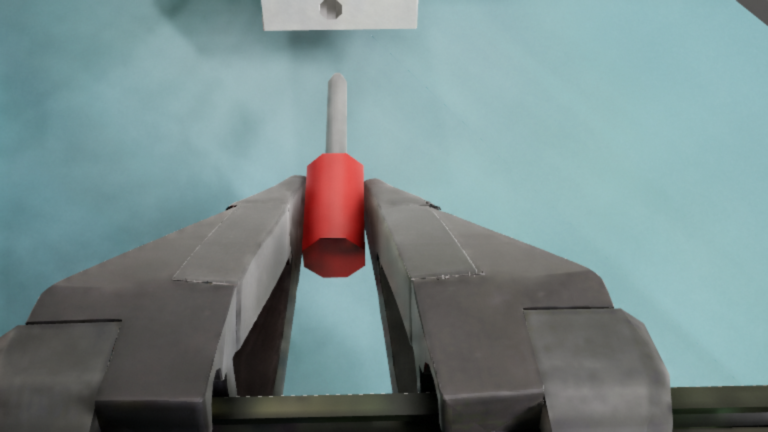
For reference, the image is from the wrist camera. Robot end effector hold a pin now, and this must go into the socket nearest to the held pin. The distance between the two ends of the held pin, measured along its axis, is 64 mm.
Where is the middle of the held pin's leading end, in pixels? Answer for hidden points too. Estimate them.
(337, 76)

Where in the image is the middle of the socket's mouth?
(330, 9)

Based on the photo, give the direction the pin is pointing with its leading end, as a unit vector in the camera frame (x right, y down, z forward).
[-0.03, -0.73, 0.68]

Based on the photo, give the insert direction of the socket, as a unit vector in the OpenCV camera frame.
[-0.05, -0.70, 0.72]

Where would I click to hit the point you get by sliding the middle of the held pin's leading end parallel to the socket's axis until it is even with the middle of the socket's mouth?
(337, 34)

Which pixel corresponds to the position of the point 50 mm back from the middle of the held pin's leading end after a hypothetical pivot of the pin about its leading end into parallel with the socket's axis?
(337, 202)

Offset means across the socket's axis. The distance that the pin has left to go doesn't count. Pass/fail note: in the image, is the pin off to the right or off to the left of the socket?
Off to the right

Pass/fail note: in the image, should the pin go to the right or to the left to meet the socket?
To the left

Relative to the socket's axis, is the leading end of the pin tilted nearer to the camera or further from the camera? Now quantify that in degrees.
nearer, 3°

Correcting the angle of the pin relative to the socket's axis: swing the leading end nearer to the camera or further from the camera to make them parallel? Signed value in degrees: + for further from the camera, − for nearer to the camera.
3

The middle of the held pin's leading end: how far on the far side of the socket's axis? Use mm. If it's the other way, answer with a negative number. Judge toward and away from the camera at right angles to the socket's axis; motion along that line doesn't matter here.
8

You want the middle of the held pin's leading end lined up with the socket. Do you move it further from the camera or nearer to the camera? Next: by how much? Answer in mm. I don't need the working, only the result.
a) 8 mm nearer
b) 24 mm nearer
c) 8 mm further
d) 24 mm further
a

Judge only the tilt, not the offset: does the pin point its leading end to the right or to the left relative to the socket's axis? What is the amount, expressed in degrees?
right, 1°

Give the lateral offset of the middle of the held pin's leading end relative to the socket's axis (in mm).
8 mm
